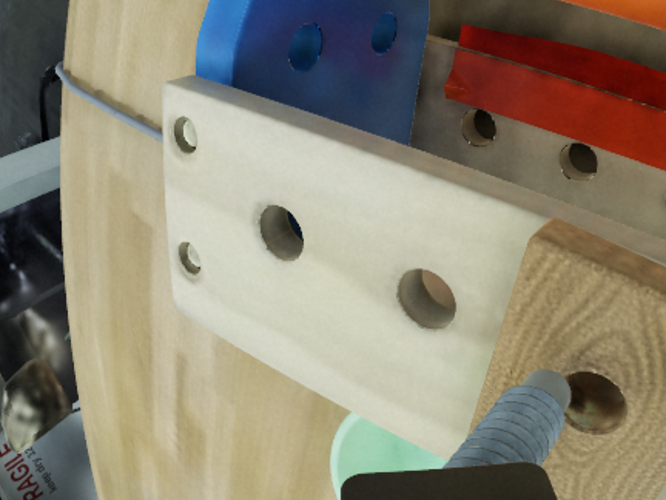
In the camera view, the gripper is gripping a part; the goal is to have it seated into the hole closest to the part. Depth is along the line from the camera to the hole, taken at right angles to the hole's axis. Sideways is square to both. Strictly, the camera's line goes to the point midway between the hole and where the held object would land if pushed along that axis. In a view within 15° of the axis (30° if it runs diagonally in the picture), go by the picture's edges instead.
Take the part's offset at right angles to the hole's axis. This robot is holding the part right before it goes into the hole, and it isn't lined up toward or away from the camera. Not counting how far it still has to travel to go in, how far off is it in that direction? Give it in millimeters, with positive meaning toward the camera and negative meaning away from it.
+4.6 mm

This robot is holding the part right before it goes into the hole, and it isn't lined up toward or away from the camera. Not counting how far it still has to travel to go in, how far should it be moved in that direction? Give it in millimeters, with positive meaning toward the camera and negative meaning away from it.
-4.6 mm

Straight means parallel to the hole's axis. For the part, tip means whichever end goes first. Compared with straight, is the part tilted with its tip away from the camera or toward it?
It's tilted with its tip away from the camera.

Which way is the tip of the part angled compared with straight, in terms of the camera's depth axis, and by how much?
Away from the camera, 3°

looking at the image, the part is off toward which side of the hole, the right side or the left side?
the left side

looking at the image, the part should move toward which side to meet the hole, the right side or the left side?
the right side

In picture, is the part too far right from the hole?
No
